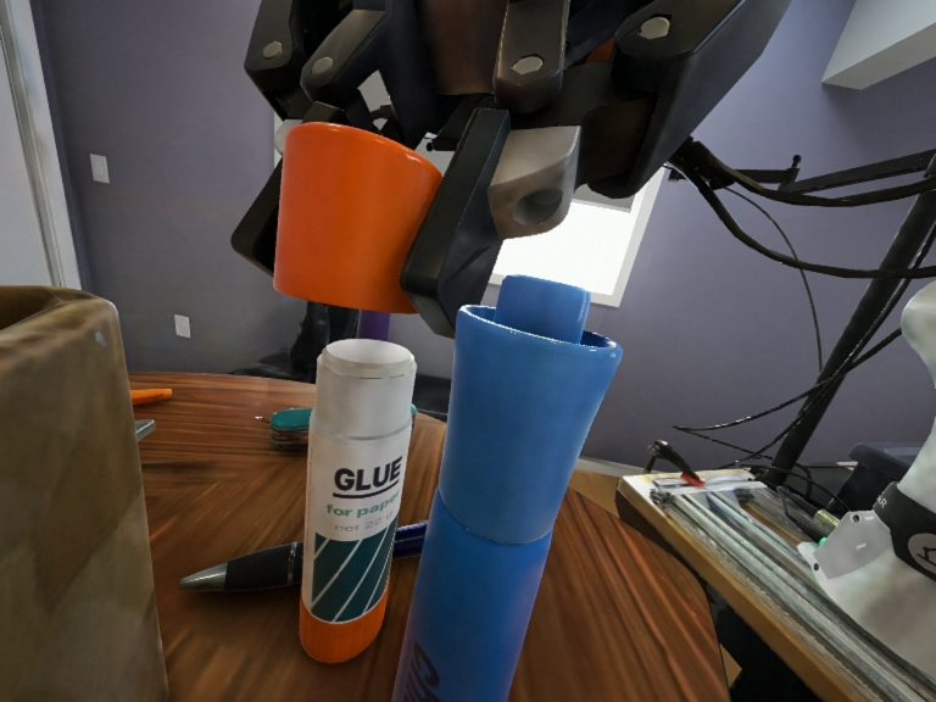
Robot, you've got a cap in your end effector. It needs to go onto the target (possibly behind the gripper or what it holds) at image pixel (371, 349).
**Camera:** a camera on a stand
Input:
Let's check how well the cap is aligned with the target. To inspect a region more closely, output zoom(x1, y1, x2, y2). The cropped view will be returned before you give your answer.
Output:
zoom(180, 50, 690, 560)
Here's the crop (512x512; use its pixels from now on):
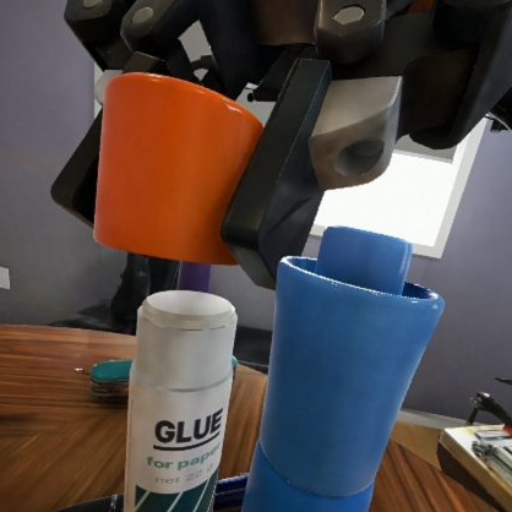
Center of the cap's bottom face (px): (175, 251)
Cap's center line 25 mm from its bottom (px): (190, 113)
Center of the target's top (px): (191, 301)
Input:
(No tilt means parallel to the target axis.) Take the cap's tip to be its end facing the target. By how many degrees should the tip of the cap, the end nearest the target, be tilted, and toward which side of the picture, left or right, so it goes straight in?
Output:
1.8° to the right
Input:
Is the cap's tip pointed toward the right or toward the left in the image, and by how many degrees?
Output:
Toward the left, 1.8°
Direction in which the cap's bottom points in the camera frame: [-0.19, 0.96, 0.20]
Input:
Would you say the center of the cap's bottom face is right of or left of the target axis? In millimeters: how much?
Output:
Left, 4.4 mm
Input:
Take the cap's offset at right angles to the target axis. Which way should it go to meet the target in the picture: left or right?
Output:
Right
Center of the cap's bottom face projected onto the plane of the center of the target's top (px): (170, 319)
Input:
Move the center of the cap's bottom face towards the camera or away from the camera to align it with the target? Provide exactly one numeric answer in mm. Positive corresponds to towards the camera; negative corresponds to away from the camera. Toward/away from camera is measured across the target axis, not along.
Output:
-14.1
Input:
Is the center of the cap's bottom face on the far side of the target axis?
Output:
No
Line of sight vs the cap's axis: 84.1°
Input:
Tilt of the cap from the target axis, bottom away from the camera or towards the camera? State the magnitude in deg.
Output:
Towards, 3.1°
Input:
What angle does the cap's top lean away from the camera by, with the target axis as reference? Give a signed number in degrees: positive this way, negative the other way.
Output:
3.1
